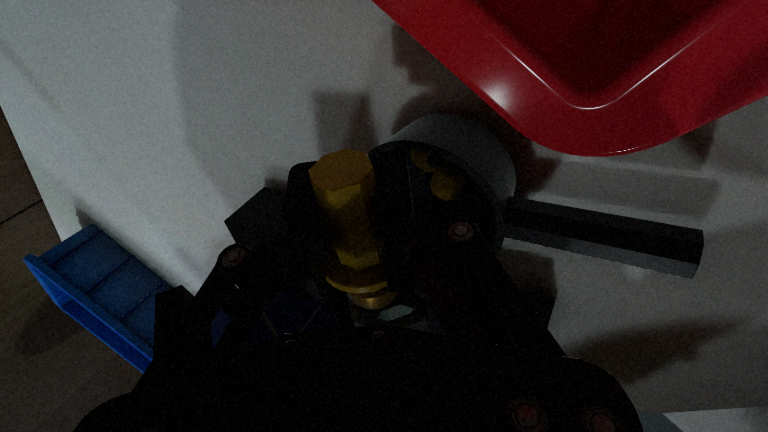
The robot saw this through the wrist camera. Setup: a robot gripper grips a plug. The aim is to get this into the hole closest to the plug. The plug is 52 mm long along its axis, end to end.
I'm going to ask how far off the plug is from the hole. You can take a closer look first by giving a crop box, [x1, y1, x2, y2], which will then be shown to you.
[220, 40, 520, 340]
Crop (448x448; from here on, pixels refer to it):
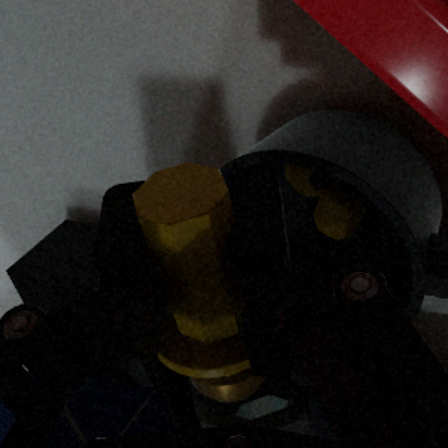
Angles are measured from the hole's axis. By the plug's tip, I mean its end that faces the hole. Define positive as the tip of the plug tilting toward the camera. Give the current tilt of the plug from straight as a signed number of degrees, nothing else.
-6
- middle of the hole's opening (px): (254, 378)
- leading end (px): (232, 373)
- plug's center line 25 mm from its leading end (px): (211, 300)
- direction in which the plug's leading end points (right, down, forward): [0.15, 0.70, 0.70]
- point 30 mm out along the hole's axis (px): (229, 280)
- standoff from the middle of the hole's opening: 4 mm
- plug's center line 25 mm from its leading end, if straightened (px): (209, 291)
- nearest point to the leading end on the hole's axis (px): (251, 367)
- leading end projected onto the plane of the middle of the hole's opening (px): (235, 385)
